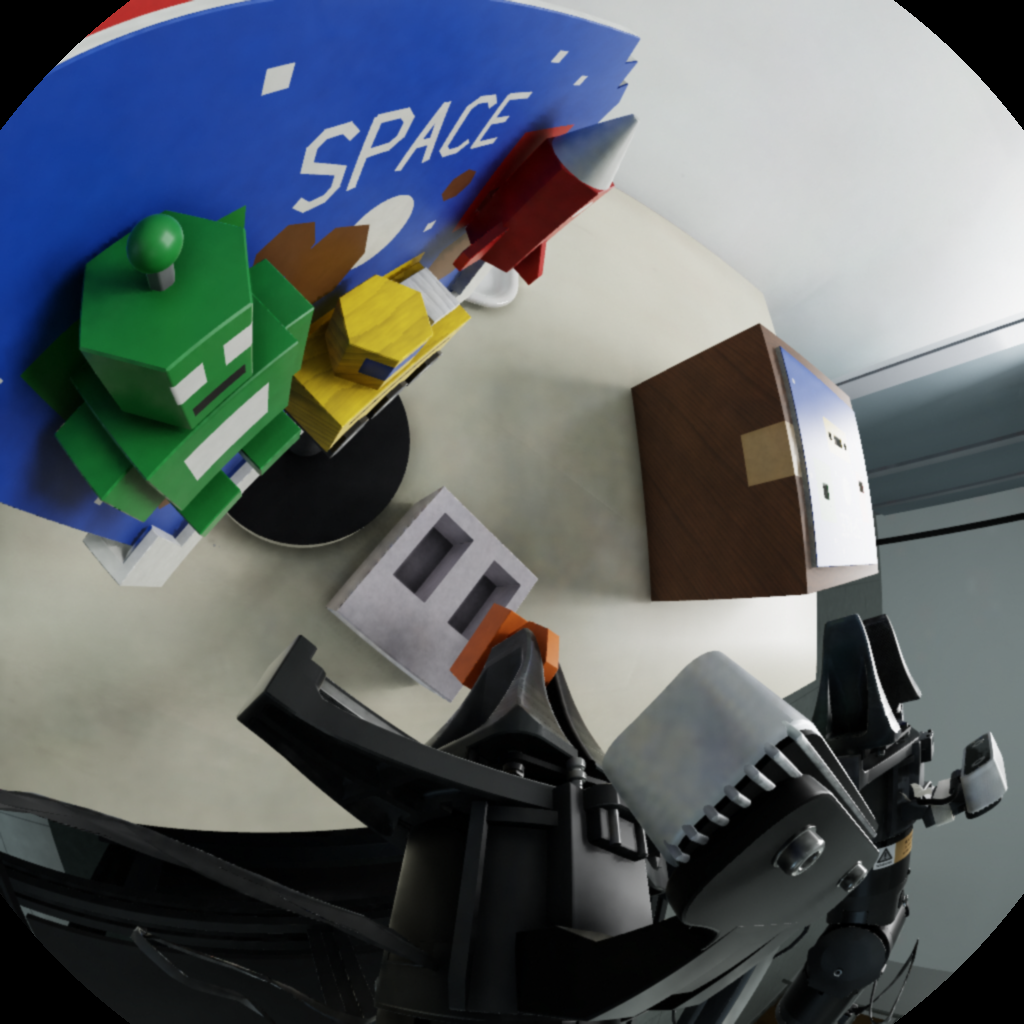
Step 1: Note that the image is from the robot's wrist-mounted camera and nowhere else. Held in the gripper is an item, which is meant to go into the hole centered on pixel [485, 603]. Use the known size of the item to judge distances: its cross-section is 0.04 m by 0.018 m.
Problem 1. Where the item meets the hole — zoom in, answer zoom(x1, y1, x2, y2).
zoom(320, 510, 620, 810)
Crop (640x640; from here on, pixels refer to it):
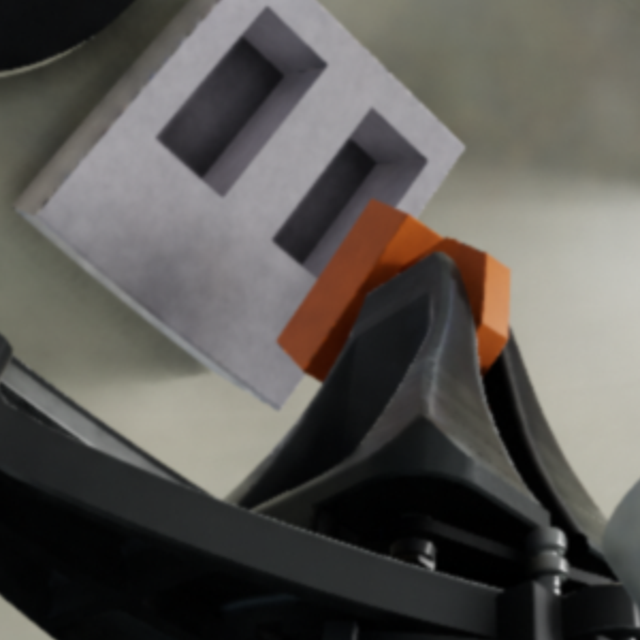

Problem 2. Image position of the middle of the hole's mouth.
(353, 199)

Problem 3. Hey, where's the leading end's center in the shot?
(353, 288)

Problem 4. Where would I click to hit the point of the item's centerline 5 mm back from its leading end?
(361, 294)

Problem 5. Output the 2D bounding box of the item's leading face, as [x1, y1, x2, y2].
[275, 197, 429, 377]

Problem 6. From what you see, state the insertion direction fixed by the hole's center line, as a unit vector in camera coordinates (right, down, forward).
[-0.50, 0.16, 0.85]

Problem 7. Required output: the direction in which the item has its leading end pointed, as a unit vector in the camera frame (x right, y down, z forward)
[-0.40, 0.03, 0.92]

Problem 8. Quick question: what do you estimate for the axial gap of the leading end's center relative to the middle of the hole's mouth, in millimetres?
21.5 mm

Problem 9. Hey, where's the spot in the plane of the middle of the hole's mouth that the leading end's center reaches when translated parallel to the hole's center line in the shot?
(315, 280)

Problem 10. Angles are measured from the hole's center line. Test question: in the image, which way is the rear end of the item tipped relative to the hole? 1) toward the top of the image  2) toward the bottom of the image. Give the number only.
2

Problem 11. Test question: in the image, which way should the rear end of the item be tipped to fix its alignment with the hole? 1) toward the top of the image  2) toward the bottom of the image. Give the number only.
1

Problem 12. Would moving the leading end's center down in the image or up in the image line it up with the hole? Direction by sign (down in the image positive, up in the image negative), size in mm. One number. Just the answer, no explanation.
-21.8

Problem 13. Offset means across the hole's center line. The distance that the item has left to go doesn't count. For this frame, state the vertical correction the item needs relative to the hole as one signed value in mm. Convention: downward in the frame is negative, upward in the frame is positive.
+21.8 mm

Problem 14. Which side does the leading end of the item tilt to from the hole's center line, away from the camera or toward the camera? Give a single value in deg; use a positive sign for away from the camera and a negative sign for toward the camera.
5

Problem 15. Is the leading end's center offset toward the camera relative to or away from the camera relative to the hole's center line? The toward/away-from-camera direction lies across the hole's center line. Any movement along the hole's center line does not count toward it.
Toward

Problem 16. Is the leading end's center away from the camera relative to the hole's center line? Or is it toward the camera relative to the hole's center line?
Toward

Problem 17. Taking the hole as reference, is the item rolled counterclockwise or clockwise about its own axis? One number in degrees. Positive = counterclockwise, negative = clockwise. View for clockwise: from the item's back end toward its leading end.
7

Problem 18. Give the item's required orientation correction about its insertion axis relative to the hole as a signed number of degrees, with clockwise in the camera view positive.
7°
